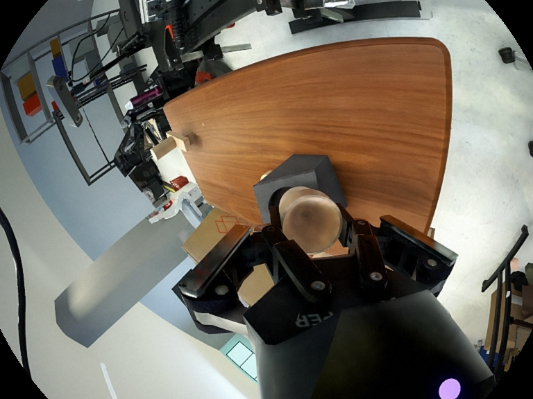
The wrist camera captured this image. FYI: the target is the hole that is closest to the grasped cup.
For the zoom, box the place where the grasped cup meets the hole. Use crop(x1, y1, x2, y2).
crop(270, 150, 370, 250)
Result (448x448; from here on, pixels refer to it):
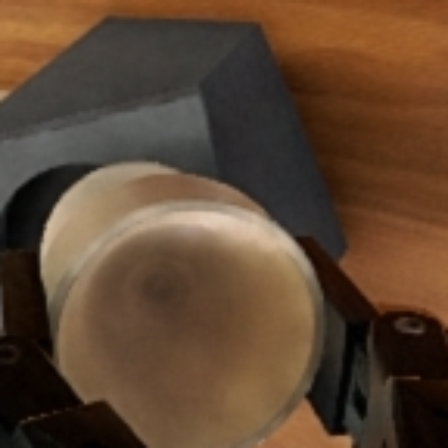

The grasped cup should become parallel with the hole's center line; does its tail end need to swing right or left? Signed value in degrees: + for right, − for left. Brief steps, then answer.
Leading end at (134, 253)
50 mm back along its center line: (180, 326)
If it were straight, that would be at (126, 329)
The difference has a component of 53.2 px right
At about 6.0 px/mm, that's 53.2 / 6.0 = 8.9 mm
Its tail end leans asin(8.9 / 50) = 10° that way, so its leading end points left
So: -10

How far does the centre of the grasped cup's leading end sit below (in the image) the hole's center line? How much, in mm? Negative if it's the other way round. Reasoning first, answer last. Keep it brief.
Leading end at (134, 253), hole at (83, 254)
Gap along the axis ≈ 17.9 mm
Pushed straight in, it lands at (136, 233)
Its miss has a component of 23.2 px toward the top of the picture
Scale that way ≈ 4.07 px/mm
Offset = 23.2 / 4.07 = 5.7 mm
So: -5.7

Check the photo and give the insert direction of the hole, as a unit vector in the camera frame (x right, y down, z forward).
[0.18, -0.22, 0.96]

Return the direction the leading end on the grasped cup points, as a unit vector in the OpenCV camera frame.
[0.01, -0.21, 0.98]

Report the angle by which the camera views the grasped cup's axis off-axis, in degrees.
17 degrees

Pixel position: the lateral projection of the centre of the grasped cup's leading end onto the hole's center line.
(77, 275)
